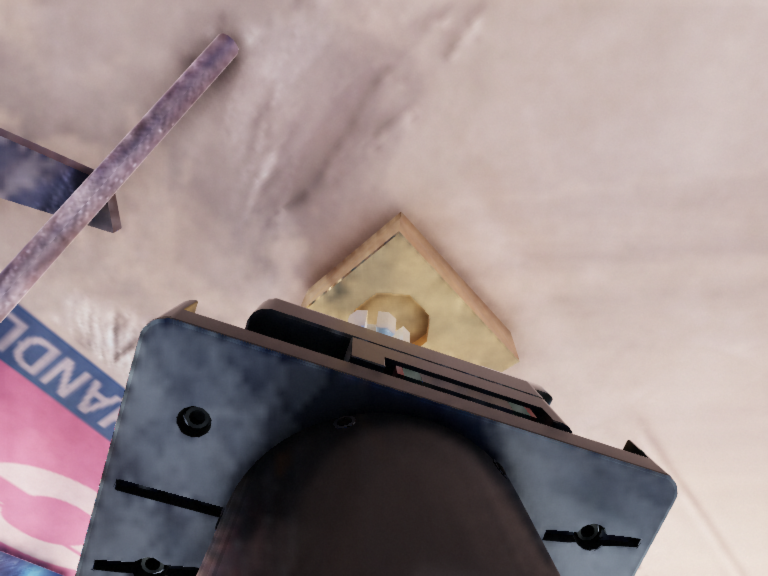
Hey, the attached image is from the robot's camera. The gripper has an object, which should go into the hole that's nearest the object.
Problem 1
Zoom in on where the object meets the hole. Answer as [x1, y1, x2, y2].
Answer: [260, 250, 430, 420]
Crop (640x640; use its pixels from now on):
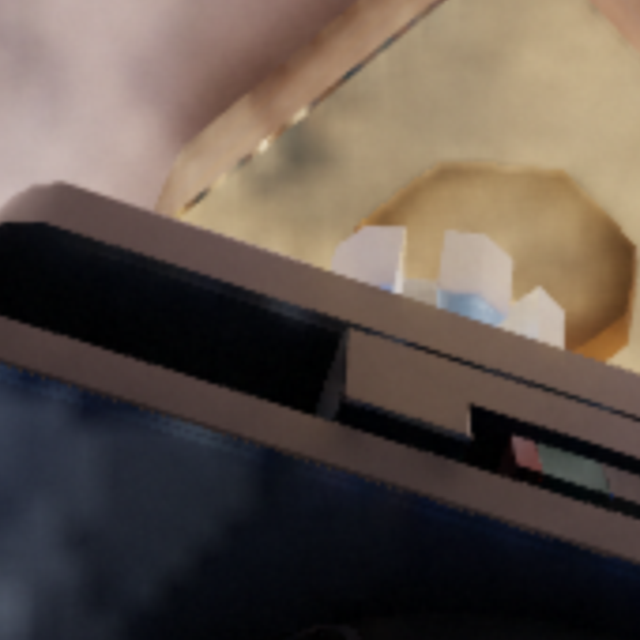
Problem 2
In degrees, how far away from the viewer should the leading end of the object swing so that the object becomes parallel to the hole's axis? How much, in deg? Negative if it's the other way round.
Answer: 0
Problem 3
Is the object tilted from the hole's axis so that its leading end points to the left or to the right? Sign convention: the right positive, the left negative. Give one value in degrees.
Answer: 0
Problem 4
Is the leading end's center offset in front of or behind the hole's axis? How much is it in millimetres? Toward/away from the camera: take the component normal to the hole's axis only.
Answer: in front, 7.9 mm
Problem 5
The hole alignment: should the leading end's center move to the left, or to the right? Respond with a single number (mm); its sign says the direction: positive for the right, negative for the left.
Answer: +7.4
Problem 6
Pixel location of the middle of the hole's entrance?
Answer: [493, 287]
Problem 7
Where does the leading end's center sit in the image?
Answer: [421, 345]
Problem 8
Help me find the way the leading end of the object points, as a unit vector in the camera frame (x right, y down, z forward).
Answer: [0.07, -0.48, 0.88]
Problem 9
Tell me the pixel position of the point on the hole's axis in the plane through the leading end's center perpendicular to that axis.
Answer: [480, 411]
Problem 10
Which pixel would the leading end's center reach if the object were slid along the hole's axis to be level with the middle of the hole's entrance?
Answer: [440, 225]
